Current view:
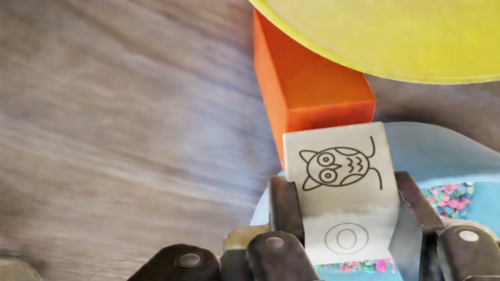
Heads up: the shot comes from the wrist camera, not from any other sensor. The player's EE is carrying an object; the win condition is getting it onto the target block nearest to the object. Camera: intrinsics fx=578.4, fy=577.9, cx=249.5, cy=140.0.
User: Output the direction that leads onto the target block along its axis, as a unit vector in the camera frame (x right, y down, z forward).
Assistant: [-0.16, -0.69, 0.70]
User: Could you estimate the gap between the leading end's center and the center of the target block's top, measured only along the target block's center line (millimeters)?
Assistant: 7.1 mm
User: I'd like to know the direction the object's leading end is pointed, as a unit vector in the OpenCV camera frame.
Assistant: [-0.02, -0.78, 0.63]
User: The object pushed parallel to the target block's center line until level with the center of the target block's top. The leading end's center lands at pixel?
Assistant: [328, 140]
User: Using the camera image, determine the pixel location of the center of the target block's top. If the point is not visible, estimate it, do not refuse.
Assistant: [328, 138]
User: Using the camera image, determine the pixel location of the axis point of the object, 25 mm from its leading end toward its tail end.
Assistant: [344, 224]
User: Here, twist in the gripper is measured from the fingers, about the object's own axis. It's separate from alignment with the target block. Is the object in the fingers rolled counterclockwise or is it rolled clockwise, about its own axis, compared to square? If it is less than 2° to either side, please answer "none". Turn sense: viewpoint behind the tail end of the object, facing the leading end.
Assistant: counterclockwise
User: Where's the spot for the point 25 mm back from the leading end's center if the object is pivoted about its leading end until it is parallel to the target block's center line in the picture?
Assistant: [358, 218]
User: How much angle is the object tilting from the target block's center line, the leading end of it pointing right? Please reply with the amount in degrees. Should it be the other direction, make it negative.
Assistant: +10
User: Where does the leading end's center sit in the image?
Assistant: [334, 155]
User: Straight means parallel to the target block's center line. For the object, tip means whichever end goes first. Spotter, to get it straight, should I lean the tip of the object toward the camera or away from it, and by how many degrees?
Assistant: Away from the camera, 3°
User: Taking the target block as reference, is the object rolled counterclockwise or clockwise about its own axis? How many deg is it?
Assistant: counterclockwise, 10°
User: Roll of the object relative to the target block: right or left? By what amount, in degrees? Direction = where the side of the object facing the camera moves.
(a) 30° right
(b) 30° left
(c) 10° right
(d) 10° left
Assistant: d
